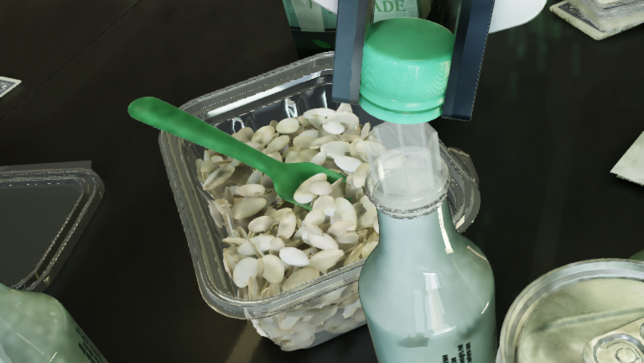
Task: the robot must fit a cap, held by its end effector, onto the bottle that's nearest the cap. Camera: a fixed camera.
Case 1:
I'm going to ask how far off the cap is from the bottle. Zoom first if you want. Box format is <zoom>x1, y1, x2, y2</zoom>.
<zoom>310, 0, 500, 190</zoom>
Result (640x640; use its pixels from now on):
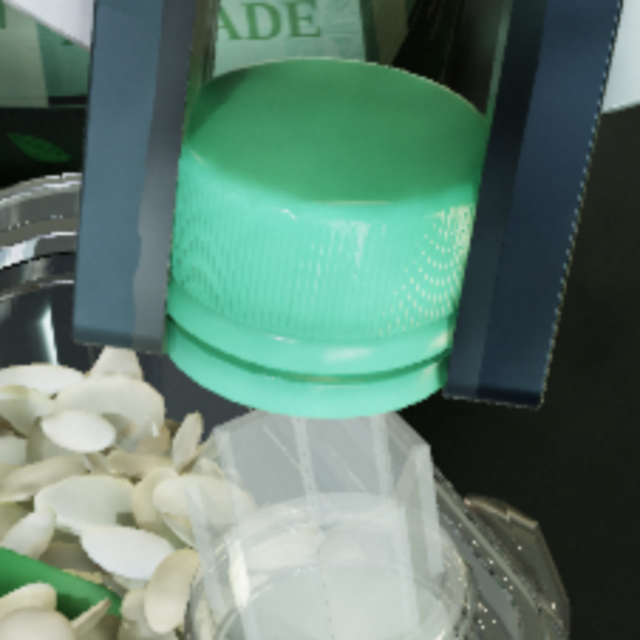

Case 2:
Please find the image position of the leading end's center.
[309, 329]

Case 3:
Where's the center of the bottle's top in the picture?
[305, 466]

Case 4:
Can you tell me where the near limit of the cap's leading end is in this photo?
[326, 420]

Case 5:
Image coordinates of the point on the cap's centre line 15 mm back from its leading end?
[330, 164]

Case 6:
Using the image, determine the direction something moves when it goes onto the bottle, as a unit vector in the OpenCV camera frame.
[0.21, 0.73, 0.65]

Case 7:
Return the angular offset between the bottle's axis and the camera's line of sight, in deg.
51 deg

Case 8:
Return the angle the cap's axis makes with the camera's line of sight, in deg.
57 deg

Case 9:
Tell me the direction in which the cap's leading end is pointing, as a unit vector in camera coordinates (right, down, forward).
[-0.02, 0.76, 0.65]

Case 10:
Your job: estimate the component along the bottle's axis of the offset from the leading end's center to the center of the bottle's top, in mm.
14.1 mm

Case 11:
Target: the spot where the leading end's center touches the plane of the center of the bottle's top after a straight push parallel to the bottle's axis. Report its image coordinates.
[330, 464]

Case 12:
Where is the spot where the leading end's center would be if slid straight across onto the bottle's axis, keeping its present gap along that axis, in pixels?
[282, 332]

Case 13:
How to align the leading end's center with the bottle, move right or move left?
left

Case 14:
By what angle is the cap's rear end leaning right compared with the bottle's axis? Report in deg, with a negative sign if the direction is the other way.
14

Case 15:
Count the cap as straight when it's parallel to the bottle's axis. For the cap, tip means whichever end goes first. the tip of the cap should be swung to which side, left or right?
right

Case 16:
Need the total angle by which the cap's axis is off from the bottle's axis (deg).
14 deg
